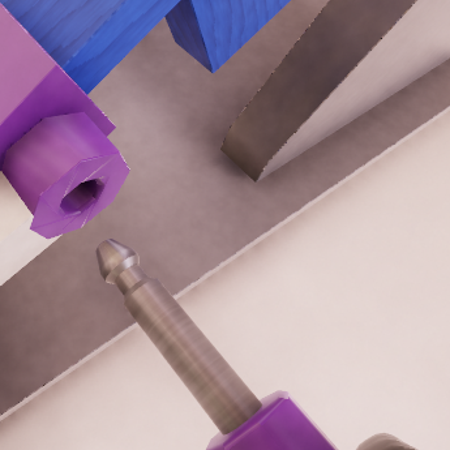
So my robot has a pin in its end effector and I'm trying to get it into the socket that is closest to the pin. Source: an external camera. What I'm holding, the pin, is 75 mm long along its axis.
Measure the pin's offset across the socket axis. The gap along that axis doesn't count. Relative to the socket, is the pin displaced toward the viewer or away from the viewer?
Away from the viewer
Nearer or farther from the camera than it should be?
farther
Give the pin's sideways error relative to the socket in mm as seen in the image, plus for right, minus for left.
-2.2 mm
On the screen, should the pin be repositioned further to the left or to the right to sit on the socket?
It should be repositioned further to the right.
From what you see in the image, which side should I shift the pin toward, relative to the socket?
The right
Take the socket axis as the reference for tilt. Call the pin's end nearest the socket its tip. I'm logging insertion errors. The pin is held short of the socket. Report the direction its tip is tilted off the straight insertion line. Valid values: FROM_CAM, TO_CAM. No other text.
FROM_CAM
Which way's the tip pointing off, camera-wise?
Away from the camera.
